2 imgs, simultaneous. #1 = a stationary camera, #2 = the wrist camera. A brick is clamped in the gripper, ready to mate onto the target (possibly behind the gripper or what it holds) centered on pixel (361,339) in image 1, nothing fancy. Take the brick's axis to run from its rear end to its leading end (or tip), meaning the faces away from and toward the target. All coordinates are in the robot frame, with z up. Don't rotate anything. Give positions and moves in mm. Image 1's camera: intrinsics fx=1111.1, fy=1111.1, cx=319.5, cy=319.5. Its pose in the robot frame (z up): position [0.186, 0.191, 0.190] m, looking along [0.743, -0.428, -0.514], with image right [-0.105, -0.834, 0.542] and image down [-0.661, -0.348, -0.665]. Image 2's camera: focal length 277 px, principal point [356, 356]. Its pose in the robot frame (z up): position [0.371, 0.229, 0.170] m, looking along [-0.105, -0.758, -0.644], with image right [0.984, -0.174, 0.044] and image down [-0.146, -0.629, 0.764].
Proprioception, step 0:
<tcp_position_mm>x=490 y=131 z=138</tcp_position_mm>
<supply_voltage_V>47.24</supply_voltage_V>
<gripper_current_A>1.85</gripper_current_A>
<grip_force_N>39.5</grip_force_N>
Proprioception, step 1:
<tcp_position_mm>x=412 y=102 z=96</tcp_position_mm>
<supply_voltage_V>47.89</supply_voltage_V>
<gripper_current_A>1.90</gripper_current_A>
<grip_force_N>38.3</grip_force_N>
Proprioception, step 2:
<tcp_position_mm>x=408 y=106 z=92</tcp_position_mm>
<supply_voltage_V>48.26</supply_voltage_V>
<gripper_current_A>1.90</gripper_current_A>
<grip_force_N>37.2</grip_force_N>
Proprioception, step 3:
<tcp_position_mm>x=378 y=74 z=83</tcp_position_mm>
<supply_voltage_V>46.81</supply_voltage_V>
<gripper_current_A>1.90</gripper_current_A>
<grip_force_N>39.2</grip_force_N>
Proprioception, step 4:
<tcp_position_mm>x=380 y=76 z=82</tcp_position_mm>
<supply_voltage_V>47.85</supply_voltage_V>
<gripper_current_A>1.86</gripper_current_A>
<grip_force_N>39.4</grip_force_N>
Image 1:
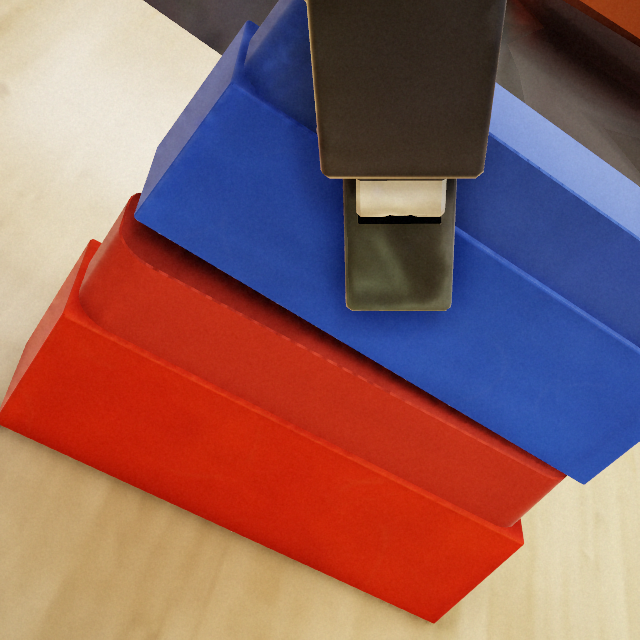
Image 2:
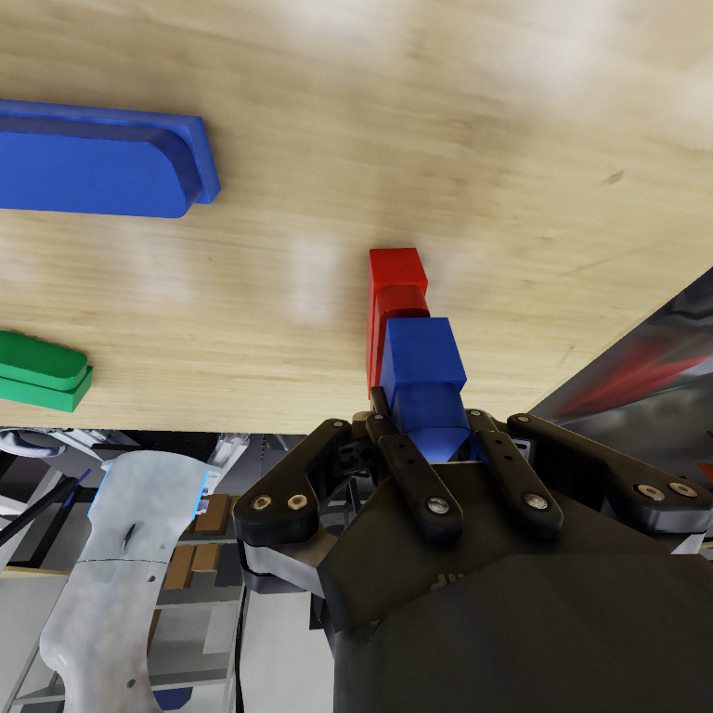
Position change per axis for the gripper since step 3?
x=2 y=2 z=-1
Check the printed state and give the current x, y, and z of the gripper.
x=380 y=76 z=82
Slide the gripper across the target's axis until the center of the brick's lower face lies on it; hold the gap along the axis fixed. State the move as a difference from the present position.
x=-4 y=3 z=0
